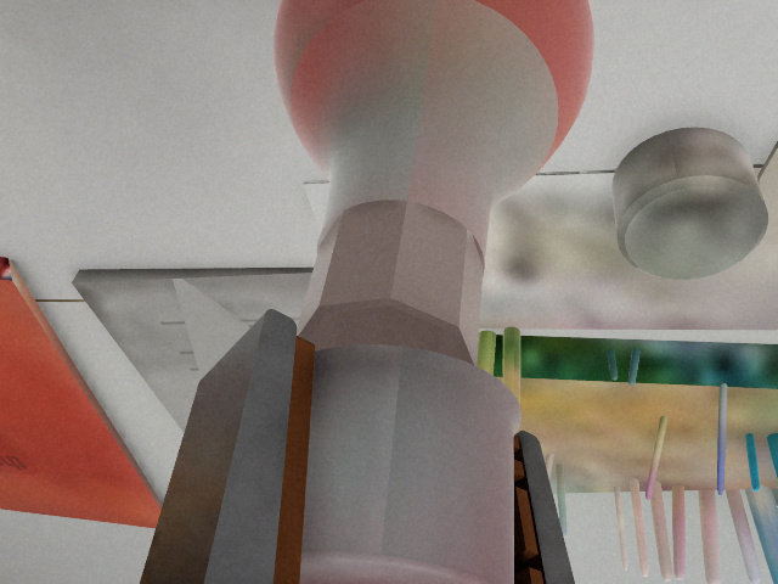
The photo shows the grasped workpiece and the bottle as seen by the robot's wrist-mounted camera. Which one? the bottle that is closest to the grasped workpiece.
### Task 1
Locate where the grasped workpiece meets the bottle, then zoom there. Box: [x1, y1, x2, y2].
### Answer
[160, 174, 570, 584]
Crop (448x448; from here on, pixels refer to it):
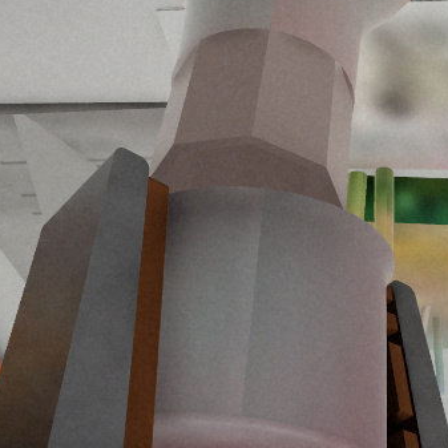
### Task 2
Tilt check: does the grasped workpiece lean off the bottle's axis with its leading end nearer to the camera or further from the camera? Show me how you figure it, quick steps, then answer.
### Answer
Leading end at [254, 260]
10 mm back along its center line: [245, 345]
If it were straight, that would be at [241, 341]
The difference has a component of 3.3 px further from the camera
At about 4.14 px/mm, that's 3.3 / 4.14 = 0.8 mm
Its rear end leans asin(0.8 / 10) = 5° that way, so its leading end points nearer to the camera
Answer: nearer
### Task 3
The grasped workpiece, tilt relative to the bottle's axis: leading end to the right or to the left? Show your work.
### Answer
Leading end at [254, 260]
10 mm back along its center line: [245, 345]
If it were straight, that would be at [241, 341]
The difference has a component of 4.0 px to the right
At about 9.44 px/mm, that's 4.0 / 9.44 = 0.4 mm
Its rear end leans asin(0.4 / 10) = 2° that way, so its leading end points to the left
Answer: left
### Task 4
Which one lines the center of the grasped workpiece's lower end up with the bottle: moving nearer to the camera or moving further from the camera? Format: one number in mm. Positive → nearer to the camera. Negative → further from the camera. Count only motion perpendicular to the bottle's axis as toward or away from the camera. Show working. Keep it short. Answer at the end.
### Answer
Leading end at [254, 260], bottle at [244, 200]
Gap along the axis ≈ 8.2 mm
Pushed straight on, it lands at [263, 202]
Its miss has a component of 1.2 px nearer to the camera
Scale that way ≈ 4.78 px/mm
Offset = 1.2 / 4.78 = 0.3 mm
Answer: -0.3
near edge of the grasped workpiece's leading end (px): [268, 188]
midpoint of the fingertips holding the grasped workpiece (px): [240, 263]
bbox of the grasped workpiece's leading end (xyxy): [116, 186, 395, 316]
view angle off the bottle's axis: 55°
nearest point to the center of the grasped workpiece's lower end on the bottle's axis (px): [234, 258]
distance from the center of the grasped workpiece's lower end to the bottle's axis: 2.3 mm
